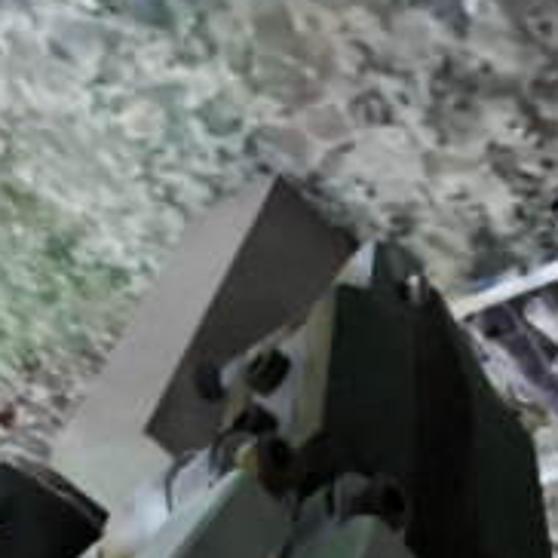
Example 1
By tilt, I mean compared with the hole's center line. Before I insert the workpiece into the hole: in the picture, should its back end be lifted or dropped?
Dropped
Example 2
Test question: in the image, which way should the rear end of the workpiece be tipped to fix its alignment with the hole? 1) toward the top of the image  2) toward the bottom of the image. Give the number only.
2
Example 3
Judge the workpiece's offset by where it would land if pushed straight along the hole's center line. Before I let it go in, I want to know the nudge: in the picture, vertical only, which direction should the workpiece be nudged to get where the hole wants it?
Up
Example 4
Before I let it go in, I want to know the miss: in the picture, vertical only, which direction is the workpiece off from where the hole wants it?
Down
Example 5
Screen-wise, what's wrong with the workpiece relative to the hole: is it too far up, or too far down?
It's too far down on the screen.
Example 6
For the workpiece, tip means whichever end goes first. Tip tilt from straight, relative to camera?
2° away from the camera.
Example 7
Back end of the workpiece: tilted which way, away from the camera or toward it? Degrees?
Toward the camera, 2°
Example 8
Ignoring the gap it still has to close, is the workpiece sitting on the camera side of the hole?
No
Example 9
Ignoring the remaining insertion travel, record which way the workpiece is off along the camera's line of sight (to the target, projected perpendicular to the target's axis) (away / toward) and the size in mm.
Away, 2.3 mm
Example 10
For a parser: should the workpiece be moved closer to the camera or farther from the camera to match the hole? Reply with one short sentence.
It should be moved closer to the camera.
